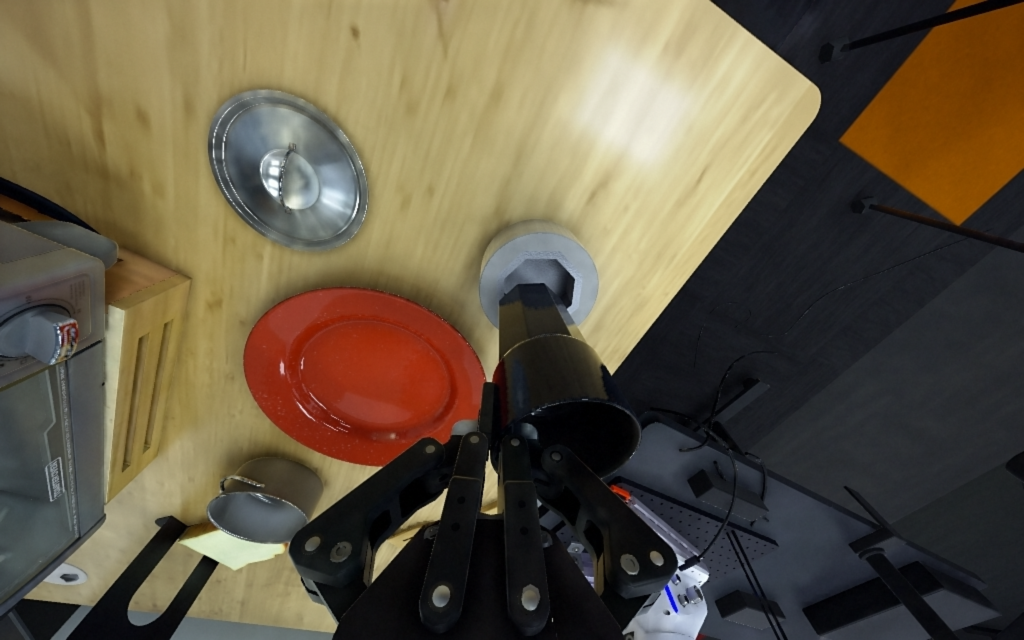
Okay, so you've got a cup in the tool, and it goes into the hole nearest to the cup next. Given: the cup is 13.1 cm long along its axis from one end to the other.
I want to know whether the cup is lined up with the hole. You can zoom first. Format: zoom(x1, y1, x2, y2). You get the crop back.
zoom(400, 200, 680, 480)
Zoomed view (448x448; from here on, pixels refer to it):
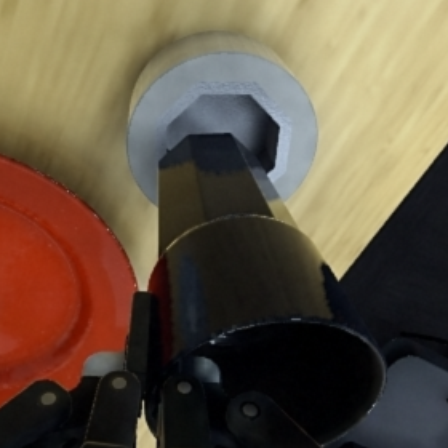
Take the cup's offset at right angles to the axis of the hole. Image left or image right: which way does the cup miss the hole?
Image left
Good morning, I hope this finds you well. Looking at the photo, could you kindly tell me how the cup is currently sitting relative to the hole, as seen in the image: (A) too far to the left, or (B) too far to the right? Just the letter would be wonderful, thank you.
A
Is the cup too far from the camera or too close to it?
Too far from the camera, by 5.9 mm.
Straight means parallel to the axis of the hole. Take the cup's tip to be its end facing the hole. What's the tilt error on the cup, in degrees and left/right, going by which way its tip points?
2° left
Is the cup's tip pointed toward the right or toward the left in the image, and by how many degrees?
Toward the left, 2°
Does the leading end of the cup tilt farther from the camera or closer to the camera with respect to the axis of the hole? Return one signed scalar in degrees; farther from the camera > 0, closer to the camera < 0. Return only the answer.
-6
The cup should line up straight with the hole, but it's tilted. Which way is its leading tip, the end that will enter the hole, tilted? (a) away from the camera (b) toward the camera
b
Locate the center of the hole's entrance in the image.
x=222, y=147
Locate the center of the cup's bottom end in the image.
x=206, y=175
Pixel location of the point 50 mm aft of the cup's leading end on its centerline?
x=223, y=237
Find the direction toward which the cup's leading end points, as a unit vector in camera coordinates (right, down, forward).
[-0.10, -0.57, 0.82]
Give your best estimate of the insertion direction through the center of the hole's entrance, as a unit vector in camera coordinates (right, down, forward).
[-0.04, -0.50, 0.87]
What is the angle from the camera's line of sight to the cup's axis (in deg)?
34°
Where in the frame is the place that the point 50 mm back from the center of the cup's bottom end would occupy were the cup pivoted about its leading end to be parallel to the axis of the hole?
x=216, y=229
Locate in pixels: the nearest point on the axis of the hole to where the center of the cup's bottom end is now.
x=226, y=161
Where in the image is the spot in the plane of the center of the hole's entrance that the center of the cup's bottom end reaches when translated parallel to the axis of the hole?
x=204, y=161
